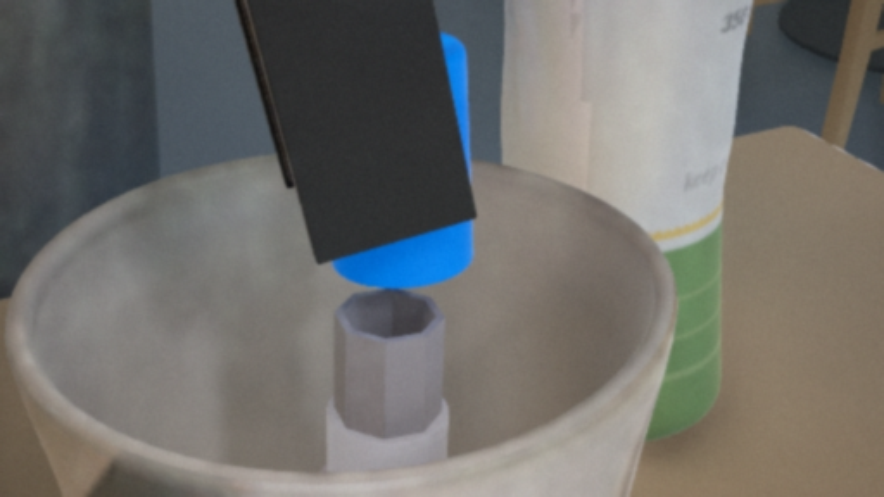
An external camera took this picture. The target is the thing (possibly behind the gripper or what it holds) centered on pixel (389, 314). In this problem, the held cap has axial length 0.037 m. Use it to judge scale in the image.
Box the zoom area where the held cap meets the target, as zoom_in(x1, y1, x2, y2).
zoom_in(290, 170, 510, 390)
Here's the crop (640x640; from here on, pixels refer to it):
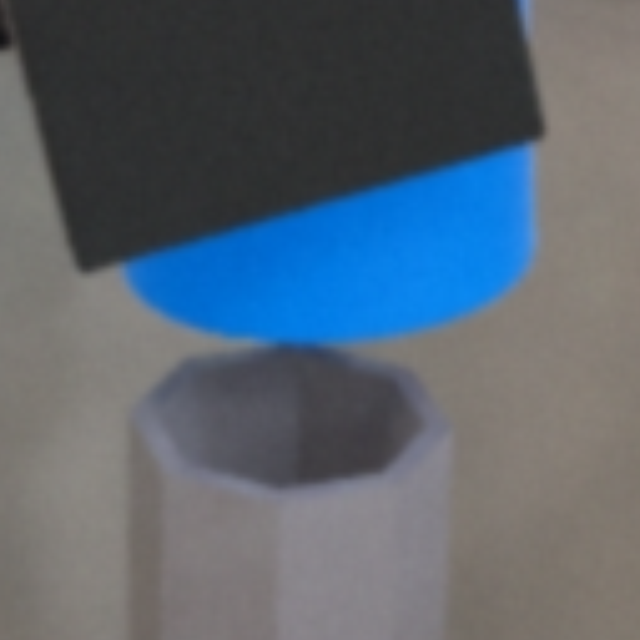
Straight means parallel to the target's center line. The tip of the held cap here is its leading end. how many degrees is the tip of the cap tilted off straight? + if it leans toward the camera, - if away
+3°
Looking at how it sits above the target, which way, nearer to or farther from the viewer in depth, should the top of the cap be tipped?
Toward the viewer
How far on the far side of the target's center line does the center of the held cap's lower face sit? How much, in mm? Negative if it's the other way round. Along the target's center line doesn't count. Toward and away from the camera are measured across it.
2.4
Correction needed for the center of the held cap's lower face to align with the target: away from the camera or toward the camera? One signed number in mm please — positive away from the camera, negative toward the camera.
-2.4
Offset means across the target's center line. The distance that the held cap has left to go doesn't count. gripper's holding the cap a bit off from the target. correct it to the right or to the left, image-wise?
to the left
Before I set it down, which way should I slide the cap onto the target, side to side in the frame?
Left
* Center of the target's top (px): [290, 418]
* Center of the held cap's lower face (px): [328, 255]
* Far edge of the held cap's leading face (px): [330, 171]
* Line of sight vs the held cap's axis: 65 degrees
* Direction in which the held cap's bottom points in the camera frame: [0.04, 0.91, 0.42]
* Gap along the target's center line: 9.6 mm
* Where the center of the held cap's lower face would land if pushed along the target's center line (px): [325, 399]
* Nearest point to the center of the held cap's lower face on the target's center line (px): [293, 274]
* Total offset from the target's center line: 3.2 mm
